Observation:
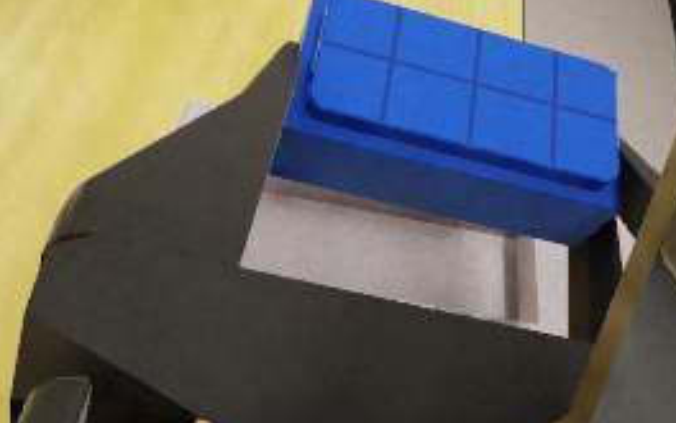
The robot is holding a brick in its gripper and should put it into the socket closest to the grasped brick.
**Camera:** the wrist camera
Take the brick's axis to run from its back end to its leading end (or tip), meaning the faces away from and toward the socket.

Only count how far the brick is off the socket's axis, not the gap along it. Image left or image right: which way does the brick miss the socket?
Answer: Image right
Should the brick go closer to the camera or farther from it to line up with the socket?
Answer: Farther
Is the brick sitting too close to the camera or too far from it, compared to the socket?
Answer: Too close
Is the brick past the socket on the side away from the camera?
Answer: No
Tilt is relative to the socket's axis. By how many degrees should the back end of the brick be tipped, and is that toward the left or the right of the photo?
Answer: 9°, toward the left.
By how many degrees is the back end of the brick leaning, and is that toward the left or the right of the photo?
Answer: 9°, toward the right.
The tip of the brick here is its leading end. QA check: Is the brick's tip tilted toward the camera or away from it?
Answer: The tip is tilted 15° away from the camera.
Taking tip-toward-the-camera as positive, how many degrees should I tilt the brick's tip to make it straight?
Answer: 15 degrees
